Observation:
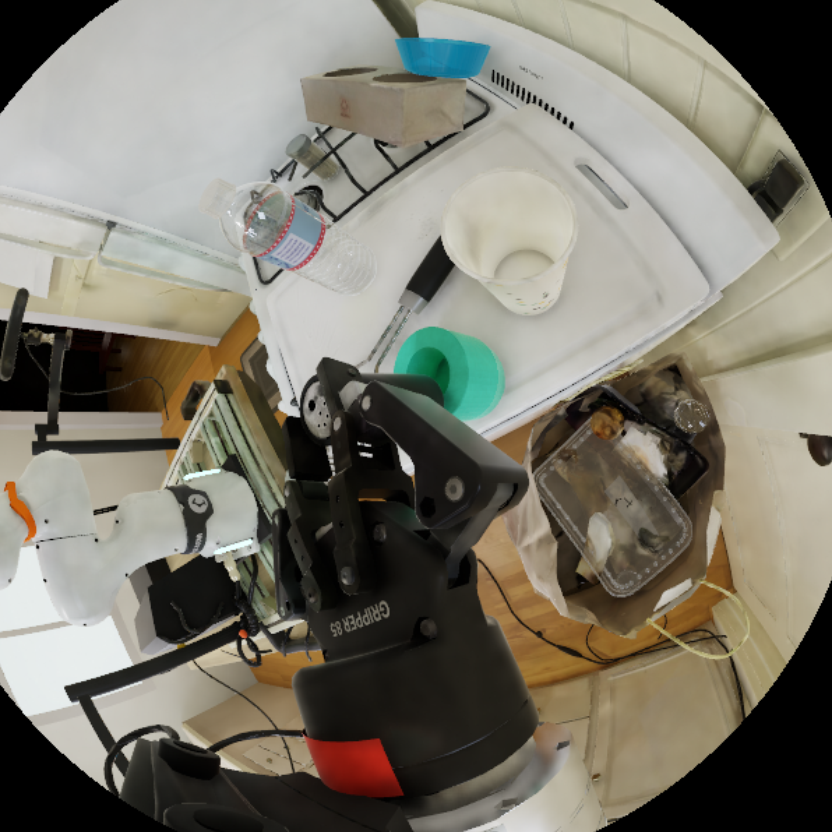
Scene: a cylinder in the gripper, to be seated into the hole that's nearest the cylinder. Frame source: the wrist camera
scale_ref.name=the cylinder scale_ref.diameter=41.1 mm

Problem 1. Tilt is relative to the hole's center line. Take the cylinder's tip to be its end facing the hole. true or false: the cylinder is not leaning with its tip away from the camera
false
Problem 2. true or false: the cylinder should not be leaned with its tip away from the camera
true
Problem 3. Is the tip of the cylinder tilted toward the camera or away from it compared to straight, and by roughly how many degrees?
Away from the camera, 8°
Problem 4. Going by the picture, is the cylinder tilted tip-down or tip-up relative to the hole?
tip-up
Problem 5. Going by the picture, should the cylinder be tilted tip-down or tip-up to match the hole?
tip-down
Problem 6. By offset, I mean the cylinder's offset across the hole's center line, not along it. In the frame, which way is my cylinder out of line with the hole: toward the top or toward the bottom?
bottom
